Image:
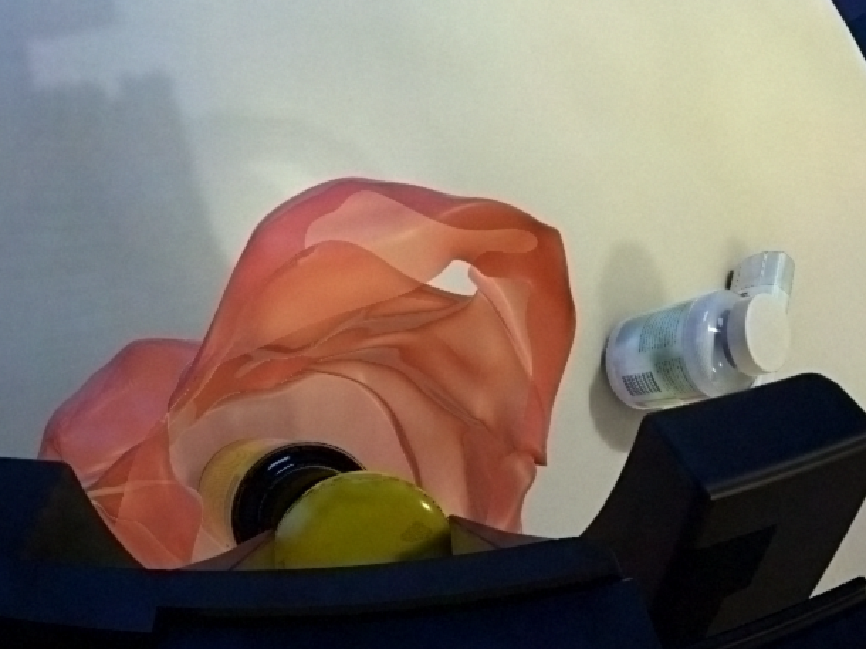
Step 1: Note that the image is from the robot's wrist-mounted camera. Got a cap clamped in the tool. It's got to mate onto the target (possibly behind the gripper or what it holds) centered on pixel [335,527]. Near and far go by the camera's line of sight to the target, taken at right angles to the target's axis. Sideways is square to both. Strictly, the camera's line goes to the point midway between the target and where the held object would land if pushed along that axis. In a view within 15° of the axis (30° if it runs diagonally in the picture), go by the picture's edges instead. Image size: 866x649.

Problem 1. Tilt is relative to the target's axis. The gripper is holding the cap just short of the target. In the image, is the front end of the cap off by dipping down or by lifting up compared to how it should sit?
up
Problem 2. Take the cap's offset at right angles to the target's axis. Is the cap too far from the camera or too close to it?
Too close to the camera, by 5.5 mm.
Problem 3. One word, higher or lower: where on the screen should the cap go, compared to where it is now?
higher
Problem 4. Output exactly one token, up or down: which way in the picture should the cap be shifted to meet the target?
up
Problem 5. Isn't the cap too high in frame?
No
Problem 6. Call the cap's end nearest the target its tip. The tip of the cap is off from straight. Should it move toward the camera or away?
toward
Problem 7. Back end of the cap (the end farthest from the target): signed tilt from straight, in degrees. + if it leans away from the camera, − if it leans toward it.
-18.0°
